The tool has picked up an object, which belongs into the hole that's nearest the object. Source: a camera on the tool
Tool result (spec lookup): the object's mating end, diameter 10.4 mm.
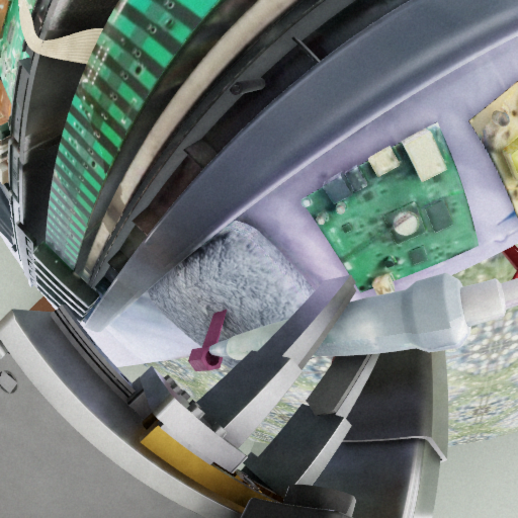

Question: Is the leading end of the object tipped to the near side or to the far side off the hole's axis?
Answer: far side

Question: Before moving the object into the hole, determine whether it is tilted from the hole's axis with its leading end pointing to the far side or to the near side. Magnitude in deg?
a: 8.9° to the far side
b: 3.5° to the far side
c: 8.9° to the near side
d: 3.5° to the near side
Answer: a

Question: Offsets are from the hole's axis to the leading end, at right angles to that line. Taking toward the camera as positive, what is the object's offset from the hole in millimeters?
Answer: -1.8 mm

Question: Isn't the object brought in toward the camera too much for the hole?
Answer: No

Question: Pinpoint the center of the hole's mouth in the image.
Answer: (212,357)

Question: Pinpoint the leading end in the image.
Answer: (213,350)

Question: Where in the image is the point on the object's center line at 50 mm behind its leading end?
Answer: (251,347)

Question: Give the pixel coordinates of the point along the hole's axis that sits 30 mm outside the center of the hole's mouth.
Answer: (237,354)

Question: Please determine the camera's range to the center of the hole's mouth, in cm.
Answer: 20.4 cm

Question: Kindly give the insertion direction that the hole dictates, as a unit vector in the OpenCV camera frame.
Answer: [-0.70, 0.36, 0.62]

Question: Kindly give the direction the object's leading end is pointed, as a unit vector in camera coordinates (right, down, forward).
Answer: [-0.59, 0.32, 0.74]

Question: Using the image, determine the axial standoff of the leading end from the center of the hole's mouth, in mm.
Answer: 0.7 mm

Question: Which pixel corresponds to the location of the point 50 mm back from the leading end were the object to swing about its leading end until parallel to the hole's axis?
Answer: (259,341)

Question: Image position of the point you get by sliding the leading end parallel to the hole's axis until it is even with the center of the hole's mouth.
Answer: (213,350)
